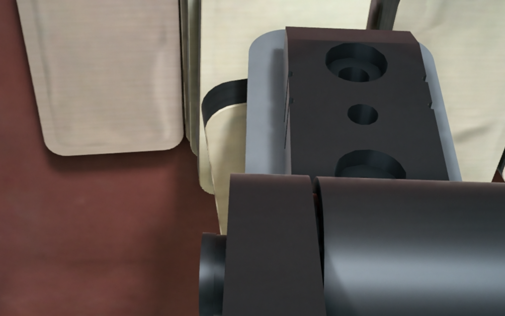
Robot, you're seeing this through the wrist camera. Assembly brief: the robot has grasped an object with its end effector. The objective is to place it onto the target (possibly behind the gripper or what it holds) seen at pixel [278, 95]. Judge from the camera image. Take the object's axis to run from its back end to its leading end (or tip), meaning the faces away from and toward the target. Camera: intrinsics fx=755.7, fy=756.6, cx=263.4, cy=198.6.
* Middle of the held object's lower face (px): (309, 190)
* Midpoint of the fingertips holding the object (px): (317, 218)
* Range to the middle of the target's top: 13.9 cm
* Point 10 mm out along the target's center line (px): (288, 128)
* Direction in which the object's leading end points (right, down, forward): [-0.16, -0.74, 0.65]
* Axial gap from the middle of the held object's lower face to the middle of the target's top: 29.0 mm
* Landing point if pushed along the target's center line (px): (278, 83)
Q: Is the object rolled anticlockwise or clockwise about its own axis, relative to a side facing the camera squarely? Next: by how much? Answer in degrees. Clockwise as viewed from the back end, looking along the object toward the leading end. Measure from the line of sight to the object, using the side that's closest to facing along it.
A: Clockwise, 10 degrees
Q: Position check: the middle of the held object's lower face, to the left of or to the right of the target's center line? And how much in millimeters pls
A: Right, 0.6 mm
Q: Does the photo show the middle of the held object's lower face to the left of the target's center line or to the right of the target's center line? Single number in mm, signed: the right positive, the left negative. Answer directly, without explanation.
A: 0.6
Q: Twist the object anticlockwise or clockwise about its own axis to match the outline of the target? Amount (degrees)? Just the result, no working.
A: Clockwise, 8 degrees
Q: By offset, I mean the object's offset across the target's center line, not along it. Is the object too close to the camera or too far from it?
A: Too close
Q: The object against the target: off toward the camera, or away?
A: toward the camera
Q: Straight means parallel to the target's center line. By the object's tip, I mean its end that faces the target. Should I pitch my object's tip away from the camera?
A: Yes.
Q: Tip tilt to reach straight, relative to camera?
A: 6° away from the camera.
